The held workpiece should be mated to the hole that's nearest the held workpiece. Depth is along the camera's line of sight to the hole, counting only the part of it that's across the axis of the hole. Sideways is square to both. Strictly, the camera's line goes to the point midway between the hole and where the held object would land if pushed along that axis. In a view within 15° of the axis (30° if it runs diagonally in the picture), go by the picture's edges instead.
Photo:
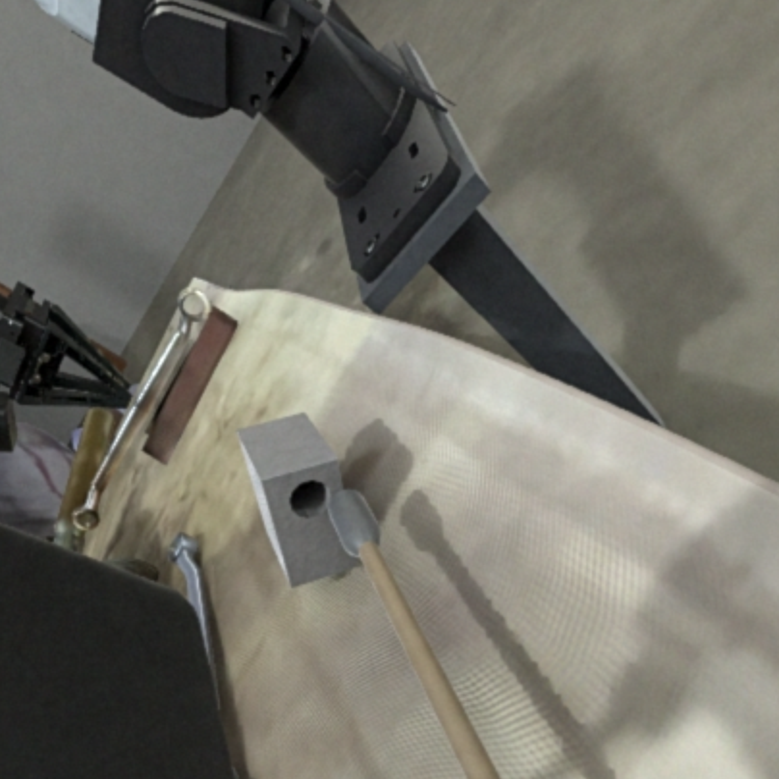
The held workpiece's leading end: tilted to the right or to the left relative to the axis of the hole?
right
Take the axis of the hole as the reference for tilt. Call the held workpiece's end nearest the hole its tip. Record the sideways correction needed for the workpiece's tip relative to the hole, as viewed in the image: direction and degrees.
Left, 4°
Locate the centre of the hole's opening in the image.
(310, 499)
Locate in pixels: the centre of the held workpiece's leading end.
(346, 506)
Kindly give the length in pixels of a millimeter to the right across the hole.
2.7
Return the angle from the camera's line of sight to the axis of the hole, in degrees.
32 degrees
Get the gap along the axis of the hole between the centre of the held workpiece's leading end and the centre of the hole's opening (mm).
10.2 mm
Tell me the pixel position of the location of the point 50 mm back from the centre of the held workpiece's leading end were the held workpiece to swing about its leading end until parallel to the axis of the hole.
(398, 586)
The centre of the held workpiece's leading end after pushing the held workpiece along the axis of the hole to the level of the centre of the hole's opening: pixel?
(337, 492)
